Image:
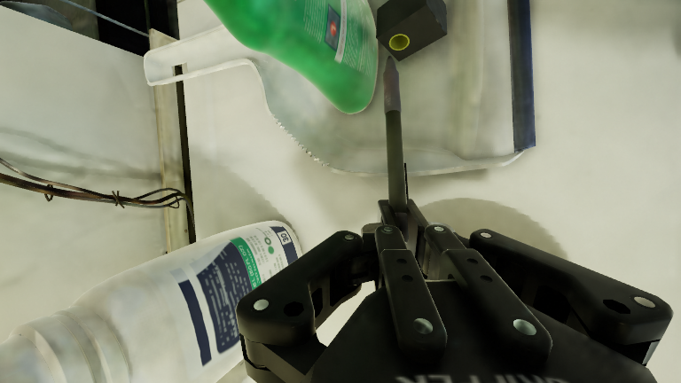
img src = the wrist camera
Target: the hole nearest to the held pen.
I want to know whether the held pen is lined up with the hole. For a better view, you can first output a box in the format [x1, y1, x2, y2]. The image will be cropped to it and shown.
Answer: [340, 10, 440, 110]
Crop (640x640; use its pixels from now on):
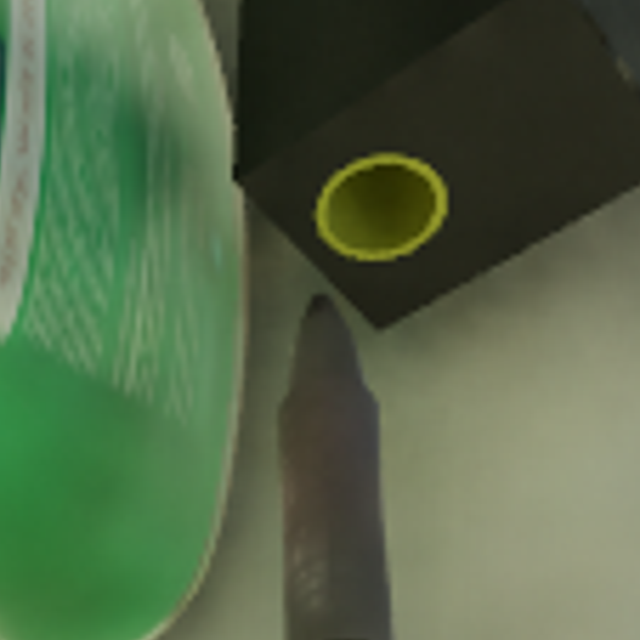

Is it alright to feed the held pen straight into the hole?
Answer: Not yet. Swing the held pen's tail end 4° to the left, pivoting on its leading end. Shift the held pen 6.4 mm to the right and 1.9 mm further from the camera. Then guide it straight in.
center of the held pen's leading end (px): [320, 302]
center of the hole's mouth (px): [380, 209]
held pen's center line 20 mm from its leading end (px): [328, 448]
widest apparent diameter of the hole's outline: 112 px
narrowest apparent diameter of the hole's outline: 86 px
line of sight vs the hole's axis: 44°
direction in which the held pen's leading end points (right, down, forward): [0.02, -0.94, 0.33]
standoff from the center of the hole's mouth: 14.3 mm
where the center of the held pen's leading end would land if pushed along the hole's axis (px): [323, 200]
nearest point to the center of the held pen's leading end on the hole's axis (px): [379, 311]
